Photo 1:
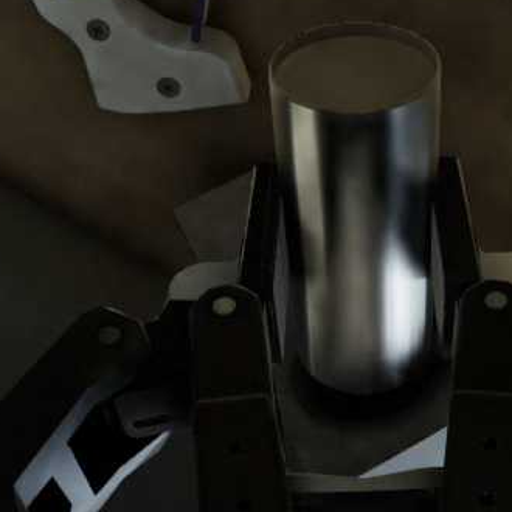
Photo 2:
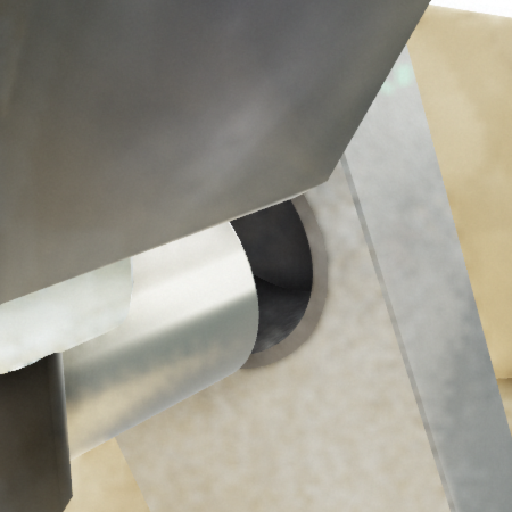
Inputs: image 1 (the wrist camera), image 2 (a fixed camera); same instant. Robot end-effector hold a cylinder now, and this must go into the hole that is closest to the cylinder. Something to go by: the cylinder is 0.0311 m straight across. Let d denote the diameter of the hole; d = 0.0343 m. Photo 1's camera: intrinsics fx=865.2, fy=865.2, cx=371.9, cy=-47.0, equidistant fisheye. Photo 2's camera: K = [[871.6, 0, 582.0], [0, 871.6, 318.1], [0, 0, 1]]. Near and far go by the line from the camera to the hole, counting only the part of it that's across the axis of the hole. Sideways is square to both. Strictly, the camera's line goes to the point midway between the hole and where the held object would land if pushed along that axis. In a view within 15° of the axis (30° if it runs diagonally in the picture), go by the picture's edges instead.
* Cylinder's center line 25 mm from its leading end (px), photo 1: [361, 269]
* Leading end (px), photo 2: [171, 271]

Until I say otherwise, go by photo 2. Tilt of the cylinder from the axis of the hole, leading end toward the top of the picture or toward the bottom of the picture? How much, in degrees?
9° down

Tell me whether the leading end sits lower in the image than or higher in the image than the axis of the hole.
Lower
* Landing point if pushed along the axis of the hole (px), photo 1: [369, 354]
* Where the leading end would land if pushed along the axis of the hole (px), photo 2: [195, 257]
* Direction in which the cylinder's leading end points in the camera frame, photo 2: [0.45, -0.37, 0.81]

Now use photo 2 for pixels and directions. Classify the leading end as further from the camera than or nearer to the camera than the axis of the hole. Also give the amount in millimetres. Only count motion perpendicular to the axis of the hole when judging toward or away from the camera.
1.6 mm further

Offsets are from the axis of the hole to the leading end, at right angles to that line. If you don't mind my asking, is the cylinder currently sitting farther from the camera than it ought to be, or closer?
farther
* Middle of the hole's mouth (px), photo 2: [196, 244]
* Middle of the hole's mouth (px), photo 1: [369, 361]
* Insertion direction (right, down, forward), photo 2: [0.23, -0.44, 0.87]
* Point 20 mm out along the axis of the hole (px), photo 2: [91, 307]
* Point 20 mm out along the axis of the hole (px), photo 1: [345, 309]

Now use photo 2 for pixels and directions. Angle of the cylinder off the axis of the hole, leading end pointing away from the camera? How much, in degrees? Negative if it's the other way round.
-11

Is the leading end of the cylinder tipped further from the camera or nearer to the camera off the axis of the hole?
Nearer
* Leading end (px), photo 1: [364, 342]

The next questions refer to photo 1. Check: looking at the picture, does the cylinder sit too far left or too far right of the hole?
Too far right

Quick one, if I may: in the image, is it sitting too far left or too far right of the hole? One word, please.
right
